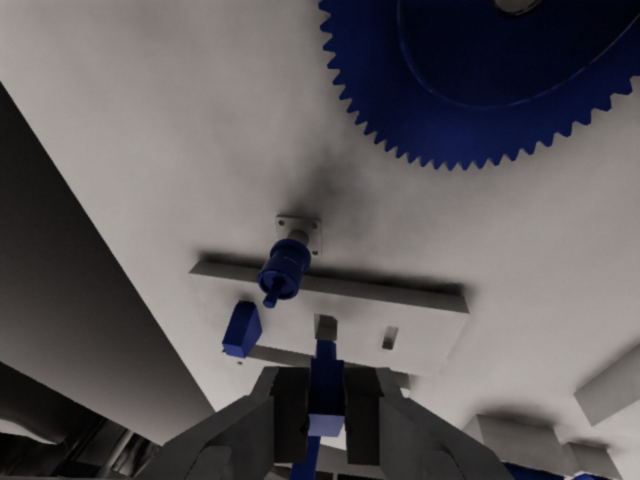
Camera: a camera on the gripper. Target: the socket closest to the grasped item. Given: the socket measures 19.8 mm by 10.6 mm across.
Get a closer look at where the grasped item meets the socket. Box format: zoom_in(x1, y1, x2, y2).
zoom_in(210, 240, 420, 450)
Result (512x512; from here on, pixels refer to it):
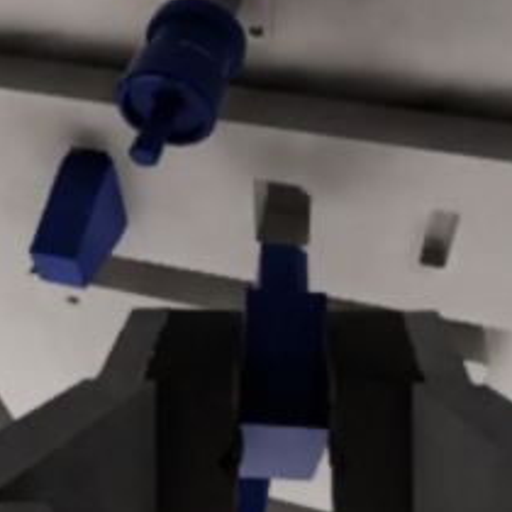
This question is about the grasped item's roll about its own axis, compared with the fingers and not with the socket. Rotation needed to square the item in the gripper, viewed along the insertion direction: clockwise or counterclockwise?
Counterclockwise
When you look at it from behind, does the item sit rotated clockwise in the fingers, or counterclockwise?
clockwise
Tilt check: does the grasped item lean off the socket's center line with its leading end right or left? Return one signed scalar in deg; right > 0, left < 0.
-10
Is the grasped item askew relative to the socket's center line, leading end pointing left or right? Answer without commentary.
Left
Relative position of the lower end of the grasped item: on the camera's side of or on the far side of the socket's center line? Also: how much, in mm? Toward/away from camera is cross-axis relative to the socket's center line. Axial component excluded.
Camera's side, 4.5 mm
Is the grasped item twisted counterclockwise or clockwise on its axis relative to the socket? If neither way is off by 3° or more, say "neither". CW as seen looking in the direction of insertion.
Clockwise
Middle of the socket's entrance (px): [281, 216]
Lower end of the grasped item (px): [280, 271]
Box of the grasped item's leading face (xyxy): [254, 243, 306, 295]
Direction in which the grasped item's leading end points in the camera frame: [0.02, -0.60, 0.80]
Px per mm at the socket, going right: 5.3
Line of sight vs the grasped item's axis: 61°
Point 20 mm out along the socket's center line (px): [259, 323]
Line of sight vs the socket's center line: 56°
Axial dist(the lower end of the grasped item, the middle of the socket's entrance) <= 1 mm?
No
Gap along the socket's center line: 13.0 mm
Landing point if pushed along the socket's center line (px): [293, 205]
